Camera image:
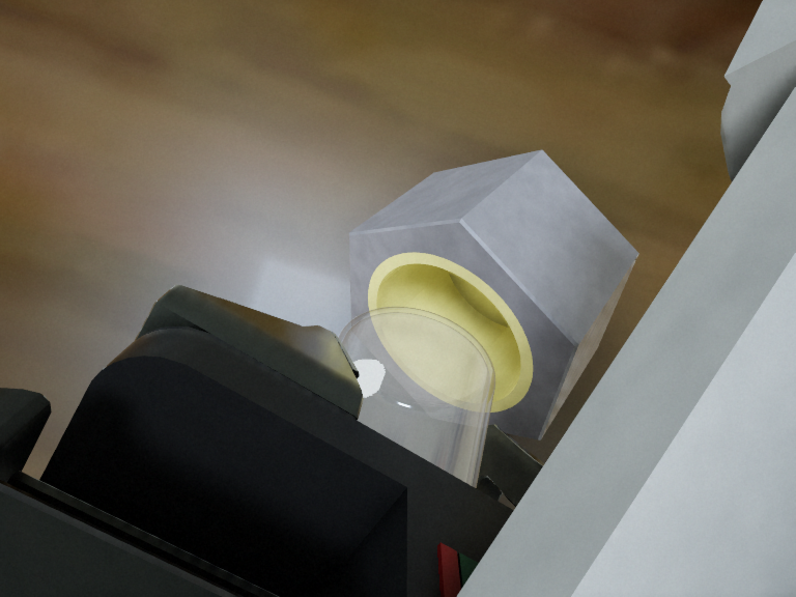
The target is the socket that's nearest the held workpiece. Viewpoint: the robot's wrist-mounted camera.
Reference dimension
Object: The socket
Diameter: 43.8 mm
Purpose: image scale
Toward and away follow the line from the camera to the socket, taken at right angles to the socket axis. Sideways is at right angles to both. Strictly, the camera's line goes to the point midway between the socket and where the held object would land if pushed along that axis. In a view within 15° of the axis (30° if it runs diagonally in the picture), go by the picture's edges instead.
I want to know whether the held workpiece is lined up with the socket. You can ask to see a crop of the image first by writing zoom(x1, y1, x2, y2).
zoom(230, 180, 570, 520)
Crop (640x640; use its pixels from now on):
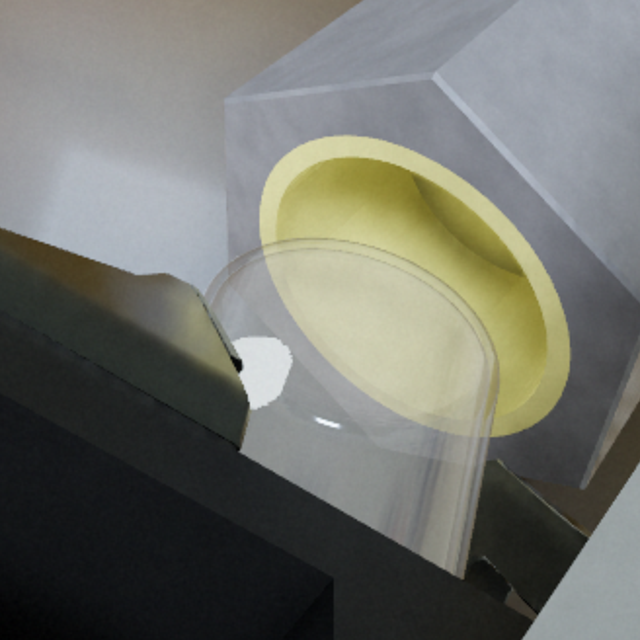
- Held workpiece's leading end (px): (352, 332)
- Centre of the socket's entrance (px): (401, 295)
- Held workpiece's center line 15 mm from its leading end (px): (323, 422)
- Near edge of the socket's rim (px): (478, 214)
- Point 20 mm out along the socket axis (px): (315, 387)
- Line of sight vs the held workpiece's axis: 52 degrees
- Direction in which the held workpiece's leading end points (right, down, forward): [0.27, -0.68, 0.68]
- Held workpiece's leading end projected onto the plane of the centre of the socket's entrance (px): (382, 301)
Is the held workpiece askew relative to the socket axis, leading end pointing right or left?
Left
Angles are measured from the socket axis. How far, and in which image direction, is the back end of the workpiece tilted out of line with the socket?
20° to the right
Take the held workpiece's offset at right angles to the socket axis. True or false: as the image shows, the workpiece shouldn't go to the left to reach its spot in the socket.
True
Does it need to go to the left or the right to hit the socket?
right
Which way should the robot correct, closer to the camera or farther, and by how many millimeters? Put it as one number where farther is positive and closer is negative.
-4 mm
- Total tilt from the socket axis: 21 degrees
